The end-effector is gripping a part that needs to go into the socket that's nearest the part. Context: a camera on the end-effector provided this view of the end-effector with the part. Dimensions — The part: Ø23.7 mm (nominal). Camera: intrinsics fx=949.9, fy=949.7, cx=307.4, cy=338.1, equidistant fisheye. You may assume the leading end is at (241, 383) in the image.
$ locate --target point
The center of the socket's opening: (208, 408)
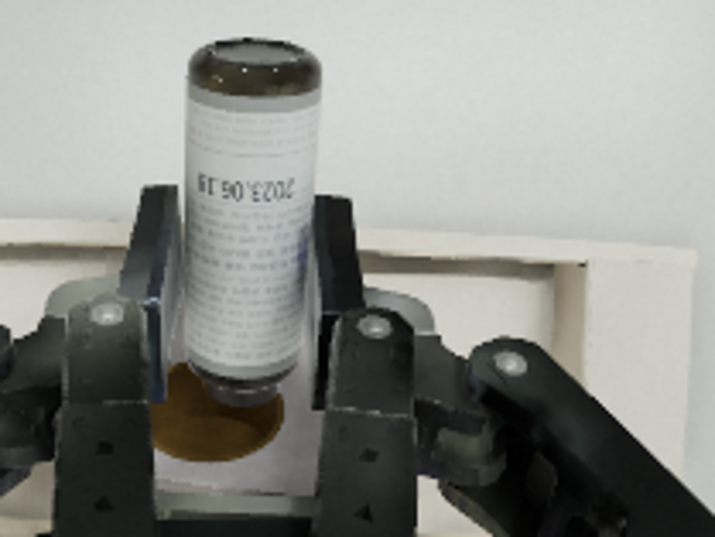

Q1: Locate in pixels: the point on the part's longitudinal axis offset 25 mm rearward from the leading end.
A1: (245, 276)

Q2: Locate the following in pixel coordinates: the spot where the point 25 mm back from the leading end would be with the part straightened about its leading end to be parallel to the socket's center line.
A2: (245, 282)

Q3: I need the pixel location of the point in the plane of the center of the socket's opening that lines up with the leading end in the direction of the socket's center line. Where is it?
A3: (240, 408)

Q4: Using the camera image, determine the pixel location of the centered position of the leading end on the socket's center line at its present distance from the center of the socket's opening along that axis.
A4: (208, 382)

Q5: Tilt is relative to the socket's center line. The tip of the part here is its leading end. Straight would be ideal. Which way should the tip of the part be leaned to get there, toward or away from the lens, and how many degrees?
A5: Away from the lens, 6°

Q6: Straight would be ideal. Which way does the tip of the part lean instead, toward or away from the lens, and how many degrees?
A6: Toward the lens, 6°
